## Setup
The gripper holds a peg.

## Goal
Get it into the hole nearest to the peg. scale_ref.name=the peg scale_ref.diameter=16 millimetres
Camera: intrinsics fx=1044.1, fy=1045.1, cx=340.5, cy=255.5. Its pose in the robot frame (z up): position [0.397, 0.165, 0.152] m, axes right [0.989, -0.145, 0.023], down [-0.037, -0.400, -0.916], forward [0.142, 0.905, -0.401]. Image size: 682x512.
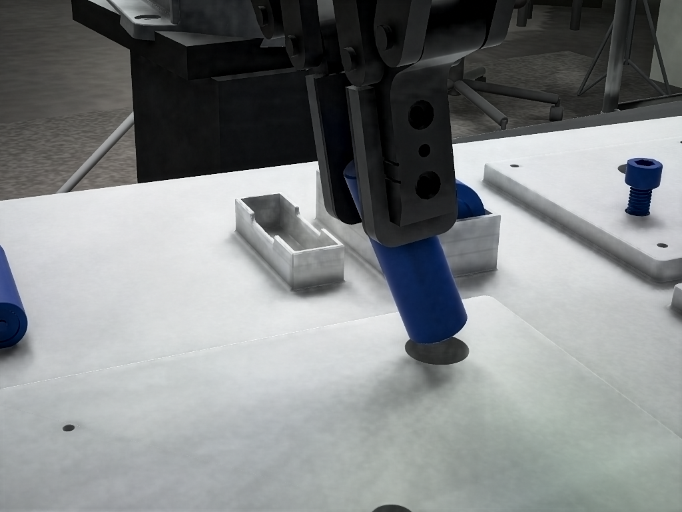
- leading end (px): (438, 326)
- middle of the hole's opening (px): (437, 348)
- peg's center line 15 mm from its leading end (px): (419, 278)
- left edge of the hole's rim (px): (404, 346)
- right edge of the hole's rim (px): (469, 350)
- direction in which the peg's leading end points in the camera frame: [0.35, 0.83, 0.43]
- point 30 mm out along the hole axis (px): (444, 243)
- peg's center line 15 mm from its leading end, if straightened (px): (441, 273)
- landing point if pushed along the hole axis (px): (436, 354)
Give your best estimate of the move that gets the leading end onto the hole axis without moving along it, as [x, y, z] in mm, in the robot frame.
[0.9, 2.9, 0.0]
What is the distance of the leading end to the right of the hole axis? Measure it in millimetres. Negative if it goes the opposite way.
-0.1
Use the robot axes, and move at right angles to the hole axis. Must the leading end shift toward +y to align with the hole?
yes
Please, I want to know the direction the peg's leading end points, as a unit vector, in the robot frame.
[0.38, 0.00, -0.93]
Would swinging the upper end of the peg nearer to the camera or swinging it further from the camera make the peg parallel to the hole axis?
further
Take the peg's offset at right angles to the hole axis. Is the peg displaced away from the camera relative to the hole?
No
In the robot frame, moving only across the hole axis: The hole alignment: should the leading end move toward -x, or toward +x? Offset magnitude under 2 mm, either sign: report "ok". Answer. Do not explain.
ok
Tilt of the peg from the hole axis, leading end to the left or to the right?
right
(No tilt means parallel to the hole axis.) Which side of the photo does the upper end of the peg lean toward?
The left.
